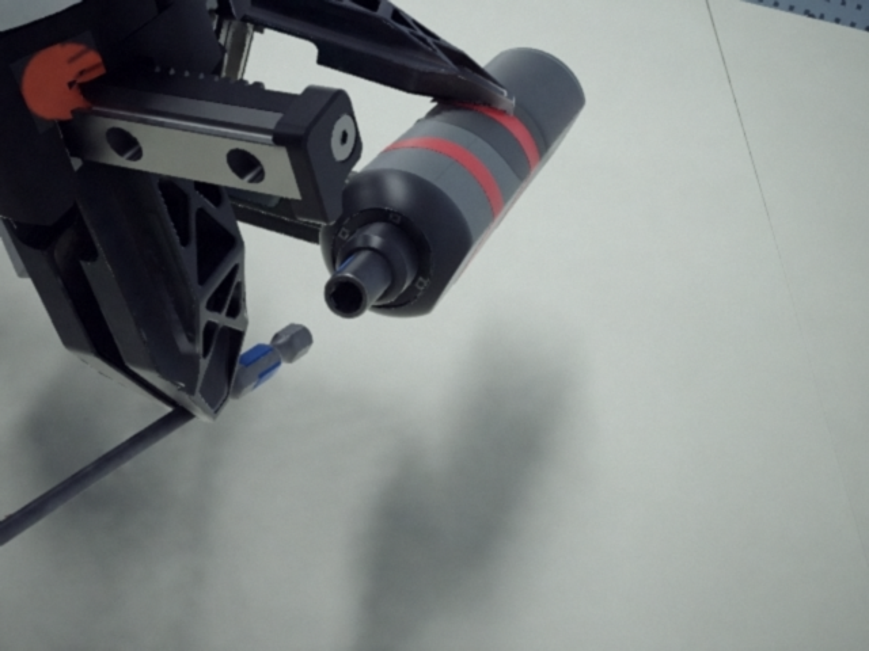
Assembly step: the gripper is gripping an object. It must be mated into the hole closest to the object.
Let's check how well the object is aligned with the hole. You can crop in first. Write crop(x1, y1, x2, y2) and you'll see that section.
crop(220, 230, 420, 430)
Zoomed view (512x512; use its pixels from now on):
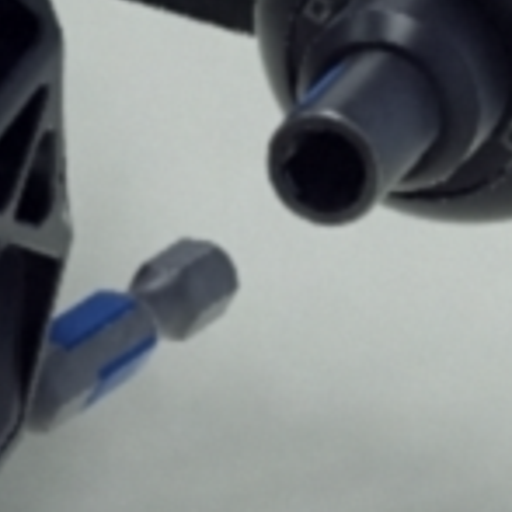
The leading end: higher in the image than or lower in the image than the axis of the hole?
lower
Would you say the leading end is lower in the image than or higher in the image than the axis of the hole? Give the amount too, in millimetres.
lower, 6.7 mm
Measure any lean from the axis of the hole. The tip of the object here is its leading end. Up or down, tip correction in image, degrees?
Down 2°
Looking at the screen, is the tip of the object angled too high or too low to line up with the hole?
Too high
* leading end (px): [210, 271]
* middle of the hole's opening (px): [323, 170]
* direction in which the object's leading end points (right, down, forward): [0.48, -0.36, 0.80]
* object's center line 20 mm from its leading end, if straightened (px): [117, 368]
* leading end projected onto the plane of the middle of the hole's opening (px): [242, 237]
